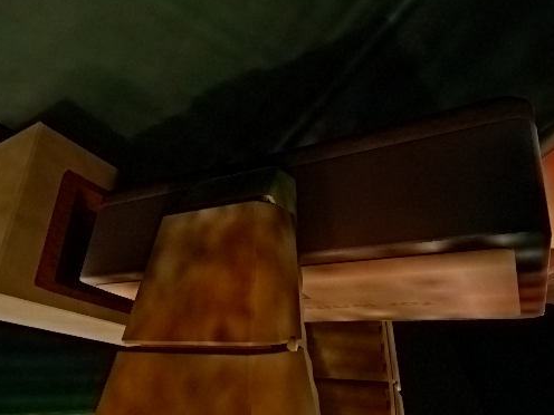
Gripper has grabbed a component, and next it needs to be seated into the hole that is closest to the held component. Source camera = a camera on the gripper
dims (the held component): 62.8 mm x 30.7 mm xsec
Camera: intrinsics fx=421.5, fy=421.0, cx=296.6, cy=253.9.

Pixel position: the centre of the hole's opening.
(148, 264)

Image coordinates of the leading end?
(159, 267)

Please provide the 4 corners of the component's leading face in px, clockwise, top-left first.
(100, 193), (215, 258), (204, 325), (75, 281)

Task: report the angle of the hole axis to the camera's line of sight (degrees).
44 degrees

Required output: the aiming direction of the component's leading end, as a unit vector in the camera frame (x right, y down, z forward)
[-0.89, 0.09, 0.45]

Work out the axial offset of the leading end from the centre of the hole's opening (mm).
8.1 mm

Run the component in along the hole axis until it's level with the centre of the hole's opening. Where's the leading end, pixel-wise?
(143, 271)

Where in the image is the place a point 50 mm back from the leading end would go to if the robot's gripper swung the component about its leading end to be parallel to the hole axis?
(273, 241)

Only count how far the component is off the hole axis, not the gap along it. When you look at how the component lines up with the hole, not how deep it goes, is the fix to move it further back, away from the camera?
Yes

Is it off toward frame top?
No

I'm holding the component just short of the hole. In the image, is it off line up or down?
down

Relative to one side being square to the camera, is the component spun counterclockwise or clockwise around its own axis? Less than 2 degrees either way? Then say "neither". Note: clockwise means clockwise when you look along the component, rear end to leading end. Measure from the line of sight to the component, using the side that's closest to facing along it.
clockwise
